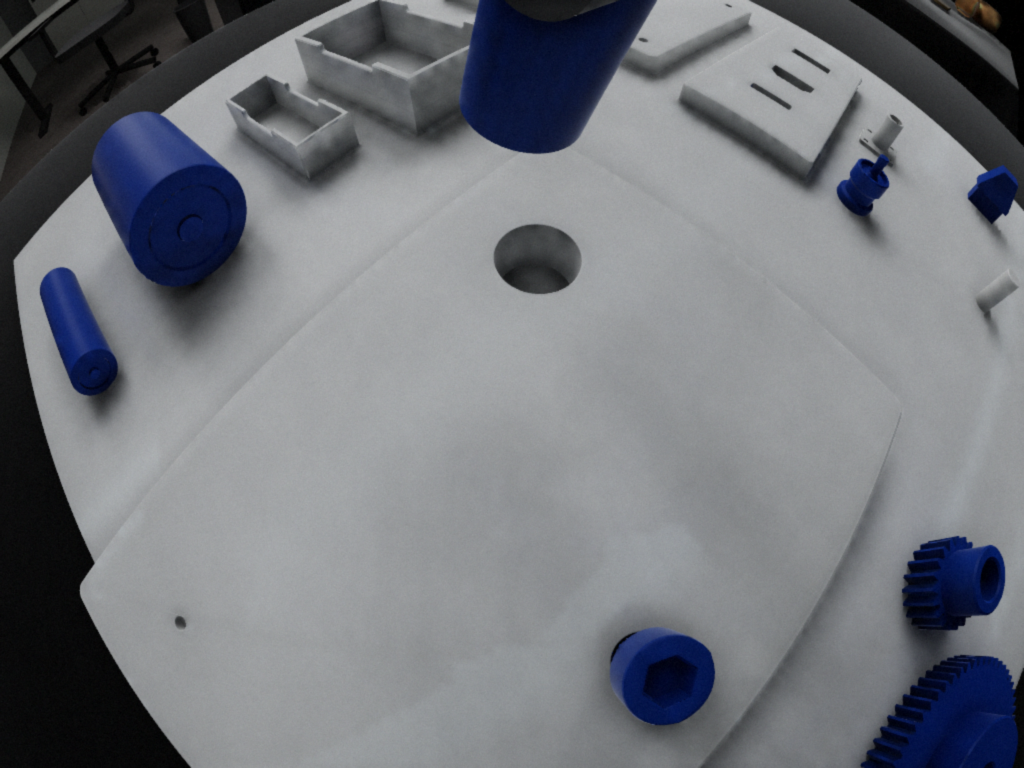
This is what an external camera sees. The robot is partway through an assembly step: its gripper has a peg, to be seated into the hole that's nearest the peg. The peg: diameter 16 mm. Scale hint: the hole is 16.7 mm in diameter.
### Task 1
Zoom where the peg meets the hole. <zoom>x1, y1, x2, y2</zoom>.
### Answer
<zoom>270, 0, 810, 540</zoom>
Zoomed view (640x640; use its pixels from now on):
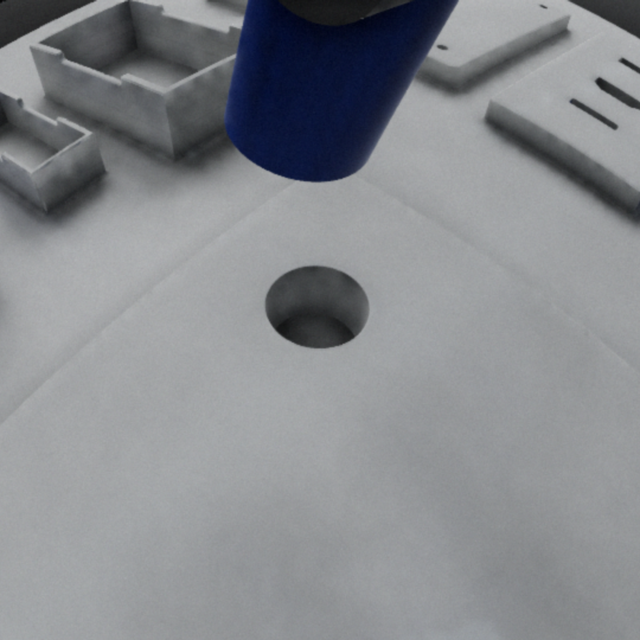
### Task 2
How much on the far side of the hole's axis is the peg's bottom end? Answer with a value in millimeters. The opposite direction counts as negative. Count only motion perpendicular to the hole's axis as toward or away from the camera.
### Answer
-4.1
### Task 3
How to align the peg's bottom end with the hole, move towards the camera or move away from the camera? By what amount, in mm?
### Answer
Away, 4.1 mm
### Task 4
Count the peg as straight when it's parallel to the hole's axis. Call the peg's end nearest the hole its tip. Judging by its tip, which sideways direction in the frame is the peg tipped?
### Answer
Left
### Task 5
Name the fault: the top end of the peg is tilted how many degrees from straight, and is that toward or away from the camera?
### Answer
10 degrees toward the camera
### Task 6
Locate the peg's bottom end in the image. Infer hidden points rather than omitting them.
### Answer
[299, 128]
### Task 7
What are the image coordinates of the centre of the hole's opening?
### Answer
[317, 304]
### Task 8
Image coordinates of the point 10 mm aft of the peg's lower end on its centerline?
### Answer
[324, 59]
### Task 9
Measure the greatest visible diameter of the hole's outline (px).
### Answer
103 px
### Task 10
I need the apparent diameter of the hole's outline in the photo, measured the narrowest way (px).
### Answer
81 px
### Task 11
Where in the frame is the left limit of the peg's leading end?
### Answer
[224, 115]
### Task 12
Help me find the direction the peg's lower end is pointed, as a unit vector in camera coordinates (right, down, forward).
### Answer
[-0.22, 0.19, 0.96]
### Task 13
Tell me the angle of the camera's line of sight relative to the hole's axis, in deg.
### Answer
38°
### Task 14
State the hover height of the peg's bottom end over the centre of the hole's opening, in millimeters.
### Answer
36.9 mm
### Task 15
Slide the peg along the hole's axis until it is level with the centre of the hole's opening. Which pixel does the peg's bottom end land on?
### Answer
[293, 323]
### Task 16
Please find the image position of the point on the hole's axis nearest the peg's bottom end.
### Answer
[334, 110]
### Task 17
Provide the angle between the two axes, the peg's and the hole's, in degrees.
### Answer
16°
